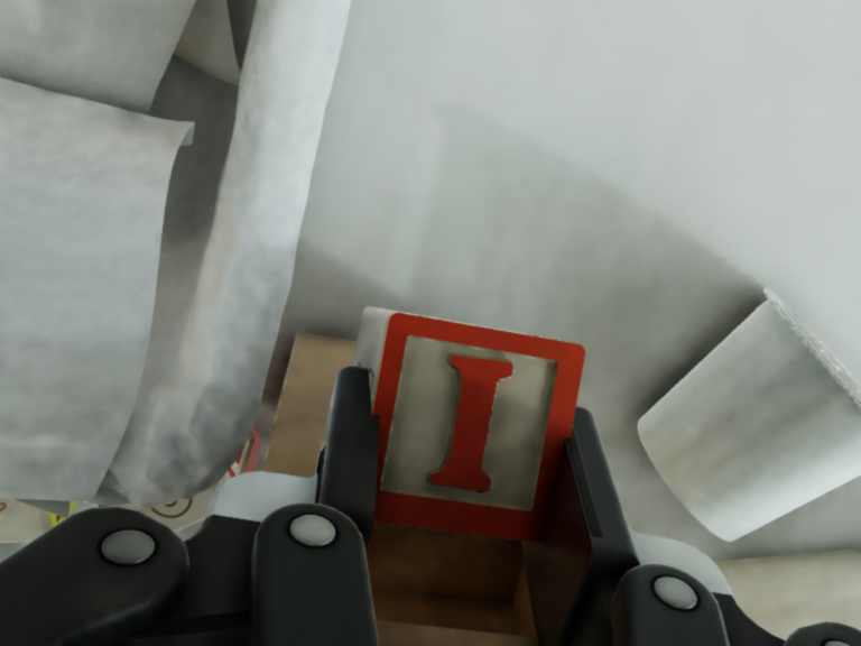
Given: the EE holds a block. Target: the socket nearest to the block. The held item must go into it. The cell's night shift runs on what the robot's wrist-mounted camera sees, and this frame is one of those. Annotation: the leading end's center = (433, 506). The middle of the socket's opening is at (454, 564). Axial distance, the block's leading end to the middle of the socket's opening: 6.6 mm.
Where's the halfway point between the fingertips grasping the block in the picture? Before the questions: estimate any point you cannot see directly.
(453, 434)
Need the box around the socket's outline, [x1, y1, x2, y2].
[356, 500, 566, 641]
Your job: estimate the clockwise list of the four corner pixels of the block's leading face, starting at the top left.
(333, 473), (495, 495), (551, 544), (353, 519)
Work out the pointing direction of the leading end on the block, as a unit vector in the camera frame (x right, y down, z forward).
[-0.17, 0.98, 0.01]
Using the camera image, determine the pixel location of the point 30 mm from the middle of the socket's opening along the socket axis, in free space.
(491, 389)
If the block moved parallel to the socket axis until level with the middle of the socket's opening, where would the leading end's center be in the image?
(426, 541)
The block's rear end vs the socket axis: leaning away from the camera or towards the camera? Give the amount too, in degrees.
18° away
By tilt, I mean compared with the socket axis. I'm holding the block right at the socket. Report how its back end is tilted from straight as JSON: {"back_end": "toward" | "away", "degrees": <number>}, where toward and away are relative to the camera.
{"back_end": "away", "degrees": 18}
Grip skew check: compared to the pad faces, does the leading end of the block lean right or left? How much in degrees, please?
1° right
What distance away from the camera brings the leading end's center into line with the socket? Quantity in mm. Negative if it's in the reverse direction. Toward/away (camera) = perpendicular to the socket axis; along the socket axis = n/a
-4.5
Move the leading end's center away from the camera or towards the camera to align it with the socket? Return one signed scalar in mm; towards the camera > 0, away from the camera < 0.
4.5
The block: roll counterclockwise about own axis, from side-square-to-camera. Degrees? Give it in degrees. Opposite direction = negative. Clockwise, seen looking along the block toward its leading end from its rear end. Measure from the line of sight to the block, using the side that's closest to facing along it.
14
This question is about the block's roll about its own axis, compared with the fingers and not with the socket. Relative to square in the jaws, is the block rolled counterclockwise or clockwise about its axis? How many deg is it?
5° counterclockwise
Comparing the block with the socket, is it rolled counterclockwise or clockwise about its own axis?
counterclockwise
